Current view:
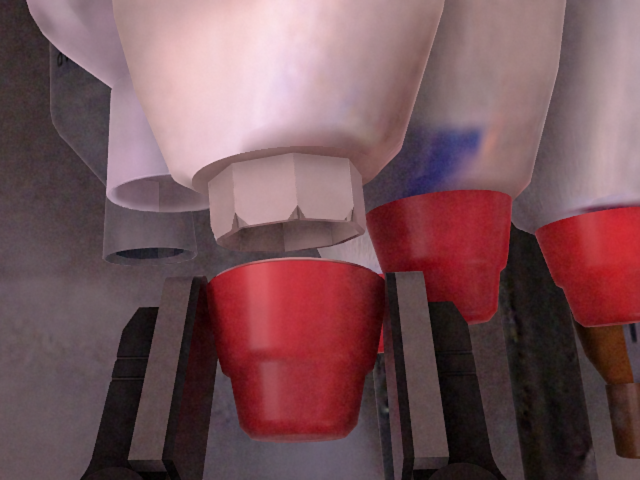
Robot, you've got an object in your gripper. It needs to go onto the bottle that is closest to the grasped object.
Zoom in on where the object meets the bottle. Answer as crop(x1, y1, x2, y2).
crop(110, 90, 500, 480)
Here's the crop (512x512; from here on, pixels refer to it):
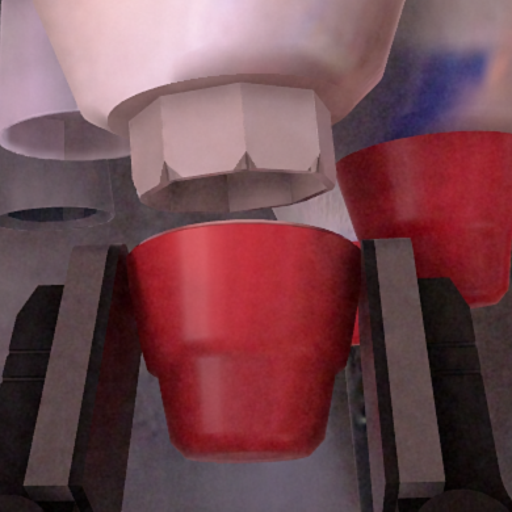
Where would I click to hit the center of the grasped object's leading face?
(245, 258)
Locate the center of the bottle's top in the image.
(238, 193)
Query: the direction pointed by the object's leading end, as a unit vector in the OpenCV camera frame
[-0.02, -0.93, 0.37]
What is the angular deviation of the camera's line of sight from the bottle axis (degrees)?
77°
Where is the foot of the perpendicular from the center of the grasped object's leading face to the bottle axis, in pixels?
(242, 250)
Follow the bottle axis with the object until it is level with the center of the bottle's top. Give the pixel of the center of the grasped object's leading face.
(240, 204)
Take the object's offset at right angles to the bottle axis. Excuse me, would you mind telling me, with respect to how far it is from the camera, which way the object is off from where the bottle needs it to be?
Too far from the camera
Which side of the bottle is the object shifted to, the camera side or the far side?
The far side, 8 mm.
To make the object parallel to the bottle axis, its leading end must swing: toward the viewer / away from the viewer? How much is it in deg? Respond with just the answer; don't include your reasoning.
Toward, 10°
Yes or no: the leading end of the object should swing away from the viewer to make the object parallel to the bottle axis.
No
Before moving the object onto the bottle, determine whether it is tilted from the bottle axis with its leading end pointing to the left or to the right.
Right
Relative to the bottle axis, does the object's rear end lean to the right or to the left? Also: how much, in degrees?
Left, 4°
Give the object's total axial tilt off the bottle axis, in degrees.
10°
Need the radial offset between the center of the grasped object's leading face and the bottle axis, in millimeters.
8 mm
